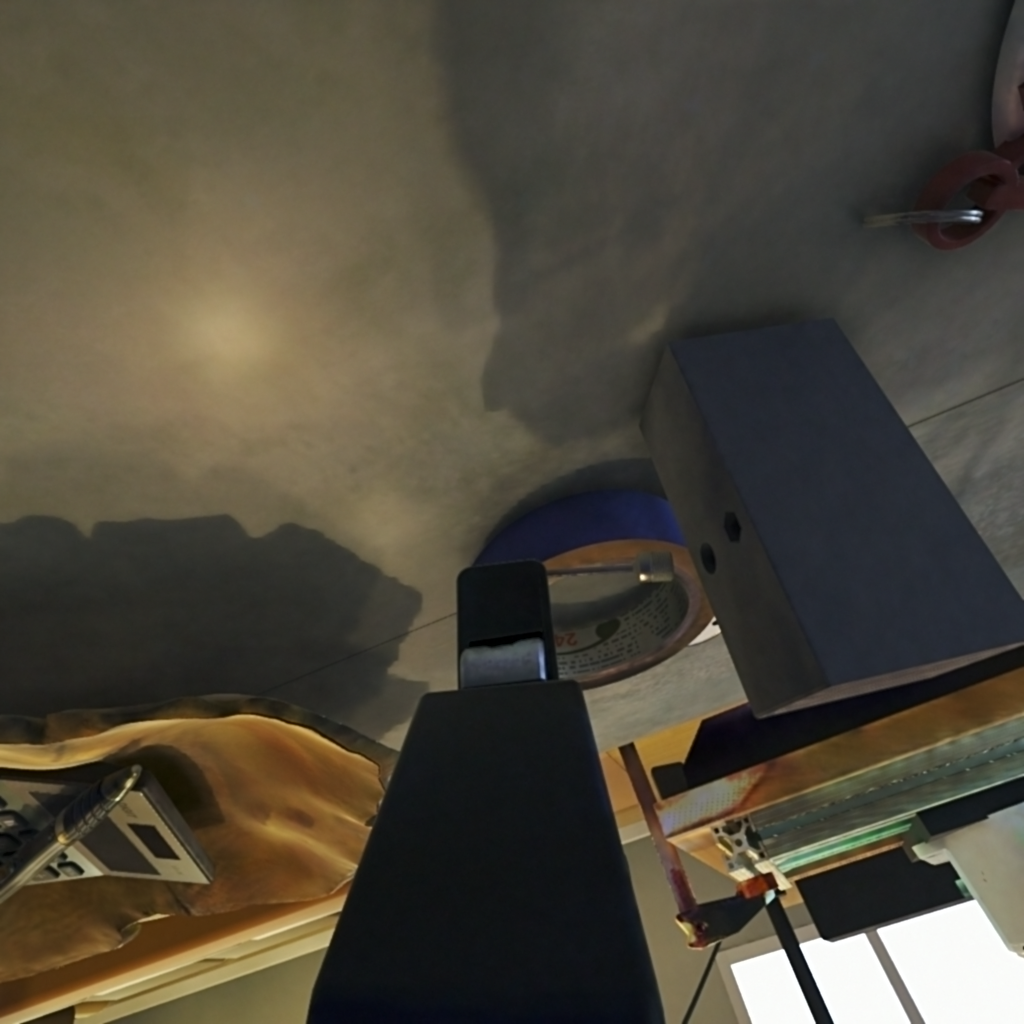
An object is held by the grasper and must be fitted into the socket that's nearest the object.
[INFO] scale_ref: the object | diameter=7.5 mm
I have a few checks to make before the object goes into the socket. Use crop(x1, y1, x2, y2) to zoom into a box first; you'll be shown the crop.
crop(530, 460, 770, 700)
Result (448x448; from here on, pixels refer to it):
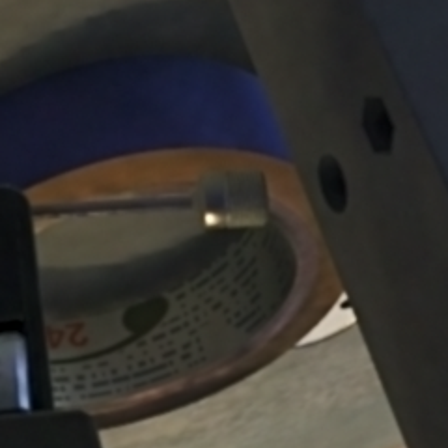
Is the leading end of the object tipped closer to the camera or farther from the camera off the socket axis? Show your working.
If it were straight, the object would be seen about 69° from end-on
It's seen about 80° from end-on
Its rear end leans 80 - 69 = 11° farther from the camera, so its leading end points closer to the camera
Answer: closer
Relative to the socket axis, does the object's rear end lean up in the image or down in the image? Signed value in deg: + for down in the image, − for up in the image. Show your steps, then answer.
Leading end at [263, 197]
30 mm back along its center line: [36, 211]
If it were straight, that would be at [43, 240]
The difference has a component of 30.0 px up in the image
At about 7.68 px/mm, that's 30.0 / 7.68 = 3.9 mm
Its rear end leans asin(3.9 / 30) = 7° that way, so its leading end points down in the image
Answer: -7
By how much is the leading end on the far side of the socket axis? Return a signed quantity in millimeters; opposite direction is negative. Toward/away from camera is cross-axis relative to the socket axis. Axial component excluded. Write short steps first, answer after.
Leading end at [263, 197], socket at [332, 183]
Gap along the axis ≈ 12.1 mm
Pushed straight in, it lands at [349, 180]
Its miss has a component of 17.4 px closer to the camera
Scale that way ≈ 3.27 px/mm
Offset = 17.4 / 3.27 = 5.3 mm
Answer: -5.3
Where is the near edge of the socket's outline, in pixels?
[346, 180]
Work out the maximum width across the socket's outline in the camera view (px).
62
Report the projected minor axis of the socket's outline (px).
27
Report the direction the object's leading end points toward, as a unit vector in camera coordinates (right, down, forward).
[0.99, -0.08, -0.09]
